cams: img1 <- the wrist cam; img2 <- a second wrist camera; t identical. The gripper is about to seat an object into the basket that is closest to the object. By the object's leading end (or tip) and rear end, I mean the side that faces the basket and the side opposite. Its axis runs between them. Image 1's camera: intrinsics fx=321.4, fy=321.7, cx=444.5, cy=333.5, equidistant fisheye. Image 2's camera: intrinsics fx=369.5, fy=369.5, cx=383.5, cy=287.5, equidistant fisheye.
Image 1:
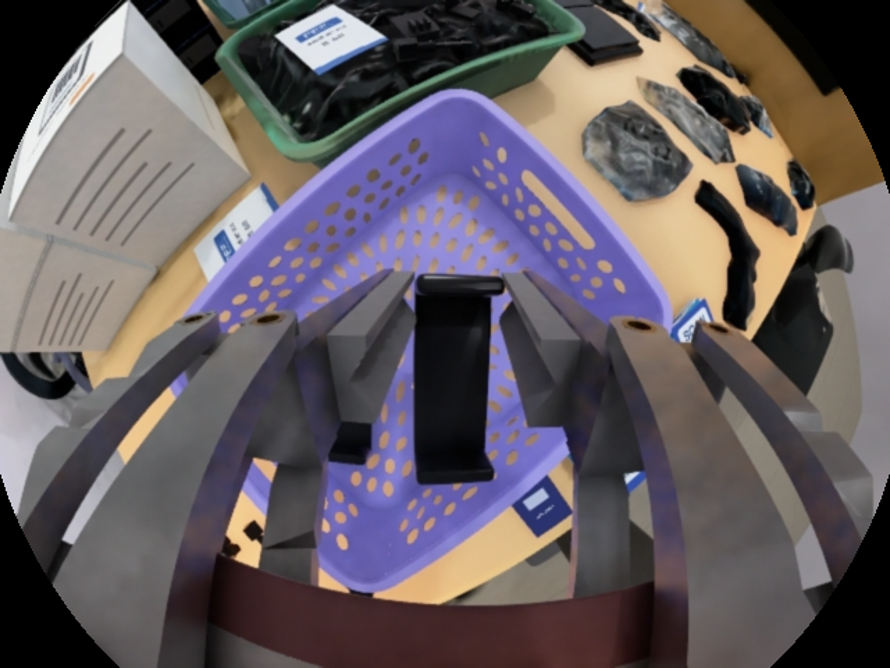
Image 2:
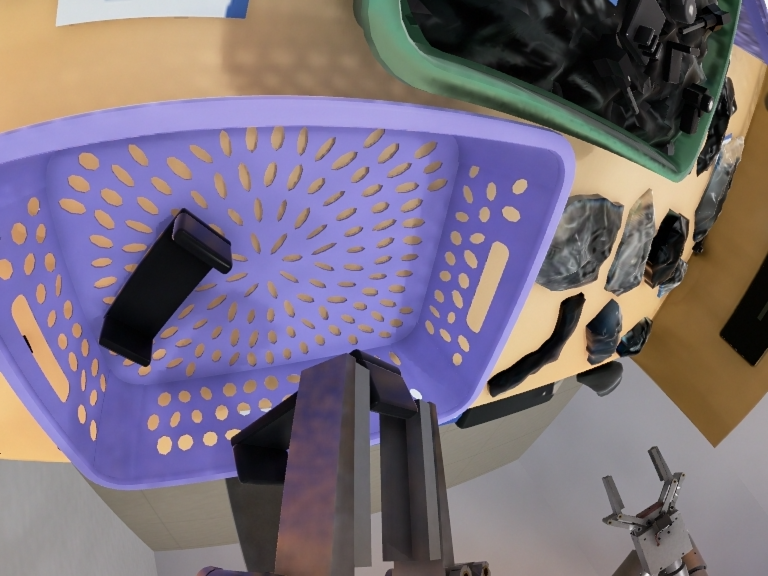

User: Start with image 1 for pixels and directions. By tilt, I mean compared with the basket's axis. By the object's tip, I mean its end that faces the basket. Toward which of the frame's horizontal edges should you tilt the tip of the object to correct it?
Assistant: Toward the bottom edge
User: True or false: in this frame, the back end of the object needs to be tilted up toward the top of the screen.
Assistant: True
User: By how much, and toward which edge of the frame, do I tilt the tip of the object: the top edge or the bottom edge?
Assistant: 6.5° toward the bottom edge
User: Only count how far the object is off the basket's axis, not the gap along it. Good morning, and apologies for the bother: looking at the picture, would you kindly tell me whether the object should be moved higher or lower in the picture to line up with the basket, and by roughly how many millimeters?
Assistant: Higher, by 13.3 mm
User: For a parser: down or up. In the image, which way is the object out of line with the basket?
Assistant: down
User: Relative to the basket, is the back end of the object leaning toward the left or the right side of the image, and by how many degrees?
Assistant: Toward the right side, 4.8 degrees
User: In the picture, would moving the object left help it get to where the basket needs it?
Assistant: Yes
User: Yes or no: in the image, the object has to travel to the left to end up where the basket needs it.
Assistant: Yes
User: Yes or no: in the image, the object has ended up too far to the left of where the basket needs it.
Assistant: No
